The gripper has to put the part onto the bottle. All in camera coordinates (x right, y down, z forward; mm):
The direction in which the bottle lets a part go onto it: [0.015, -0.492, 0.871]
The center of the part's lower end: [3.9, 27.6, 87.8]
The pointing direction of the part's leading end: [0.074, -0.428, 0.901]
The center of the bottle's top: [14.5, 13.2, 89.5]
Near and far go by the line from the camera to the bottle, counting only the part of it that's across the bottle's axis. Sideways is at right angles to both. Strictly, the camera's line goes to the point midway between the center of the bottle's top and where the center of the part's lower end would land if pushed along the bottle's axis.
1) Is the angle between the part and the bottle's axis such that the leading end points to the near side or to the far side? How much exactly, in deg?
Far side, 4.5 degrees
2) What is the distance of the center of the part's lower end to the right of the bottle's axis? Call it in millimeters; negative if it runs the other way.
-12
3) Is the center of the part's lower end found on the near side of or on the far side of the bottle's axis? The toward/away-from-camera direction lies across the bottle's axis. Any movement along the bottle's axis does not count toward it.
Far side
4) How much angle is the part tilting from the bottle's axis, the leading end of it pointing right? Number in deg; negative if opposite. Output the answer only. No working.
2.8
